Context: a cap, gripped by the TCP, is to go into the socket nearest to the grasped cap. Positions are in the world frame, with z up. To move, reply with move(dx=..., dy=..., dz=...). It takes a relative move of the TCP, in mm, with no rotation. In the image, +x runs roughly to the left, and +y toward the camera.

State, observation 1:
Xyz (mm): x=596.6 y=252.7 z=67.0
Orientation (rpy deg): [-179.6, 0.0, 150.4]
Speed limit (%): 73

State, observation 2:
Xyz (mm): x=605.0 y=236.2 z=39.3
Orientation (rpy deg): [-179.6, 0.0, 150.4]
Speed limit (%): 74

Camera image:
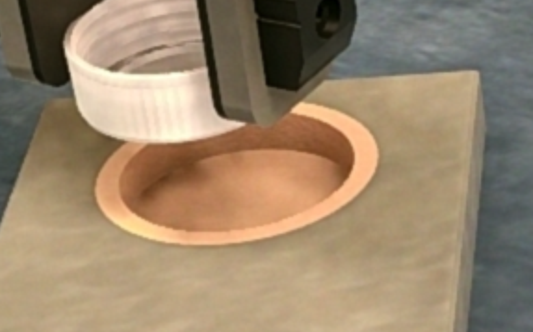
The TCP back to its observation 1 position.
move(dx=-8.4, dy=16.5, dz=27.7)
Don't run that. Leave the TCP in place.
move(dx=0.0, dy=0.0, dz=0.0)
